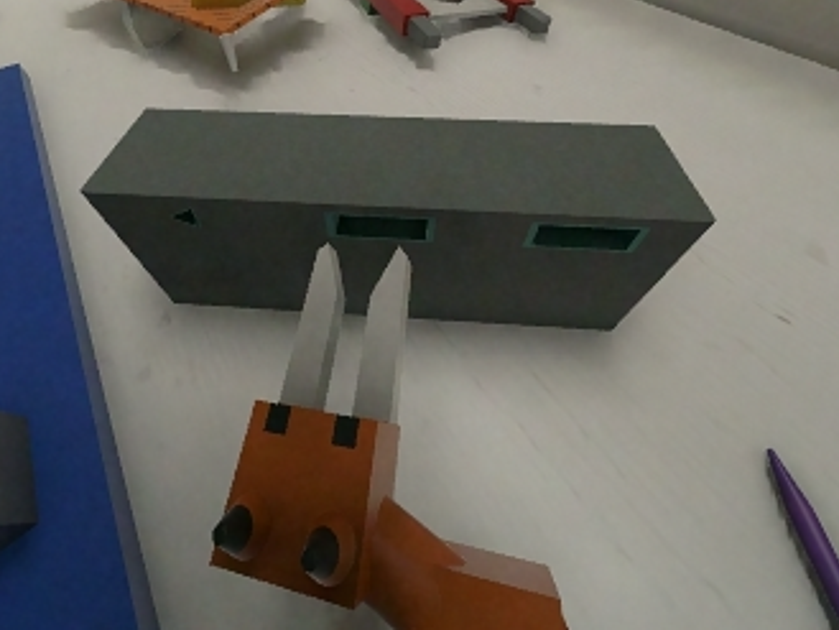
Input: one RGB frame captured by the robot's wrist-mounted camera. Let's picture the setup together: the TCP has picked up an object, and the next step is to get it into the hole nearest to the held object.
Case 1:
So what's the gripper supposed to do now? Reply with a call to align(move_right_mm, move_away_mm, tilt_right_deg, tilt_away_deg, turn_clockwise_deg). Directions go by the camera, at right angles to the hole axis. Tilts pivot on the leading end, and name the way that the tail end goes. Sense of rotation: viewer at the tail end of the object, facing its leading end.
align(2.9, 7.8, 4, -12, 11)

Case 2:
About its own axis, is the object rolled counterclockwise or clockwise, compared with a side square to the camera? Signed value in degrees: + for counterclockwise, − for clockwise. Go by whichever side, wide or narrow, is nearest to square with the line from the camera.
19

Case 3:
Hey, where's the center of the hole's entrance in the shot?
(379, 227)

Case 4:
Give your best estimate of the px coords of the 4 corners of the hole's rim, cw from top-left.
(331, 214), (427, 219), (425, 240), (335, 235)

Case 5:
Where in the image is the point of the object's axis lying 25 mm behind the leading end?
(344, 371)

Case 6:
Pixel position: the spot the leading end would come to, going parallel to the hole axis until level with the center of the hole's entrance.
(370, 209)

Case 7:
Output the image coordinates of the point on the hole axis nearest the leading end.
(376, 267)

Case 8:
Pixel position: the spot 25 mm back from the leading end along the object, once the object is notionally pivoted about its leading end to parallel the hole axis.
(352, 366)
